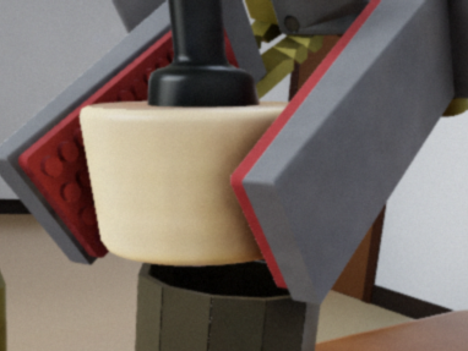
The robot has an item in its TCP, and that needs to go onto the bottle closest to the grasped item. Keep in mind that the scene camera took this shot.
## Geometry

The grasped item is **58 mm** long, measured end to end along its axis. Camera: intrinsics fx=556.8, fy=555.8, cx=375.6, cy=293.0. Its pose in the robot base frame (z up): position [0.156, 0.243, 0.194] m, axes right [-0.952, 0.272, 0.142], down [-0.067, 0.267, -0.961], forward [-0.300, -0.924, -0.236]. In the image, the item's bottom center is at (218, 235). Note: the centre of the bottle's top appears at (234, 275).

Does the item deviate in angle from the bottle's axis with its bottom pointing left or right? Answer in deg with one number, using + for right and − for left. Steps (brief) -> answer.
Bottom at (218, 235)
30 mm back along its center line: (200, 52)
If it were straight, that would be at (231, 56)
The difference has a component of 31.2 px left
At about 6.51 px/mm, that's 31.2 / 6.51 = 4.8 mm
Its upper end leans asin(4.8 / 30) = 9° that way, so its bottom points right
Final answer: +9

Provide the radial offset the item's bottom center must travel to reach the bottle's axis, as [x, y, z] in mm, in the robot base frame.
[-3.2, 2.2, 0.0]

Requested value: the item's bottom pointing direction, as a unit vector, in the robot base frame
[-0.16, -0.09, -0.98]

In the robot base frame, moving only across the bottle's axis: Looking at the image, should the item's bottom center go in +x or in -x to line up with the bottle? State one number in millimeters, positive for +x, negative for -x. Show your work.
Move right ≈ 3.3 mm, along [-1.00, 0.04, 0.00]
Move away from the camera ≈ -2.0 mm, along [-0.04, -1.00, 0.00]
x: 3.3 × -1.0 + -2.0 × -0.04 = -3.2 mm
Final answer: -3.2

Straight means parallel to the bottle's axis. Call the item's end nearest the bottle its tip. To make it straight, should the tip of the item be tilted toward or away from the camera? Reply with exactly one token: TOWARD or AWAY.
TOWARD

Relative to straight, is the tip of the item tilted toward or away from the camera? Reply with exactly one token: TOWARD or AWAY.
AWAY

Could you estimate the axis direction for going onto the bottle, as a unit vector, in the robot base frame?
[0.00, 0.00, -1.00]

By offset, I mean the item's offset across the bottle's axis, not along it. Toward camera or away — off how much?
2.0 mm away from the camera.

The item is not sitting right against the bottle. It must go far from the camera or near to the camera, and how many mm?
Near to the camera, by 2.0 mm.

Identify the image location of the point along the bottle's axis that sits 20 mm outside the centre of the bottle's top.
(243, 161)

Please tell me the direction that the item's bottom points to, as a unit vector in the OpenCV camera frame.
[-0.01, 0.93, 0.36]

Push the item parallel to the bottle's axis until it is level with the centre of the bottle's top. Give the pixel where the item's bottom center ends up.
(215, 270)
